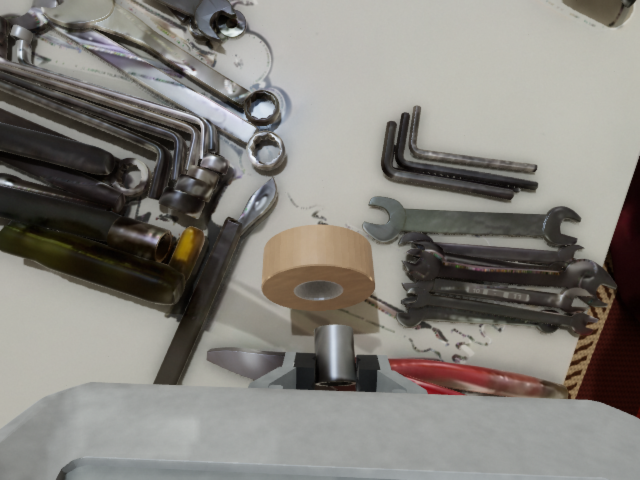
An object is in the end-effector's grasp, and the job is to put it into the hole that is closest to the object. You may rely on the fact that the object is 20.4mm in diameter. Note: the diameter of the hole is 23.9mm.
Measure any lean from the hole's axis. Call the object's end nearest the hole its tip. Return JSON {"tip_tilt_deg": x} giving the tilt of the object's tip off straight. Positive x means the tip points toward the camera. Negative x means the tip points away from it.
{"tip_tilt_deg": 5}
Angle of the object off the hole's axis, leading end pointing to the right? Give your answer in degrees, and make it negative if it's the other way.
-1
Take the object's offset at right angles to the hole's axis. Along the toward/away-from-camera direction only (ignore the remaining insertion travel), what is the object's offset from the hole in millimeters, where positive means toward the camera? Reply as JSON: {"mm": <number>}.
{"mm": -10}
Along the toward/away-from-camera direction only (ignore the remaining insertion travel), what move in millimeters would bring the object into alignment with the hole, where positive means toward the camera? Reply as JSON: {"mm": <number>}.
{"mm": 10}
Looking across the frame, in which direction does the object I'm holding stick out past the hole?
To the right.
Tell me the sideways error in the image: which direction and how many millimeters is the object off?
Right, 7 mm
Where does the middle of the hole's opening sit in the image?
x=318, y=291
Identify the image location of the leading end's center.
x=333, y=329
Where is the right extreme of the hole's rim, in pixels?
x=341, y=290
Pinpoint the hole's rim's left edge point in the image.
x=294, y=291
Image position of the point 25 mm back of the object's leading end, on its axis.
x=335, y=380
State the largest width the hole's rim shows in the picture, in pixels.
46 px
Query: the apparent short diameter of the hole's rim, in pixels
19 px
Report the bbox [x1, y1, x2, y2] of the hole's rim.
[295, 281, 341, 299]
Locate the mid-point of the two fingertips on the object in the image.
x=335, y=365
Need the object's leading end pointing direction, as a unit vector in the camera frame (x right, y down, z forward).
[-0.03, -0.90, 0.43]
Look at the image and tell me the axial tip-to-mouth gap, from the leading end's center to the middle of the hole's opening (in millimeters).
17 mm
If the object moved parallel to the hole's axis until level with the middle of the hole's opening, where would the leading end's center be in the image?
x=332, y=297
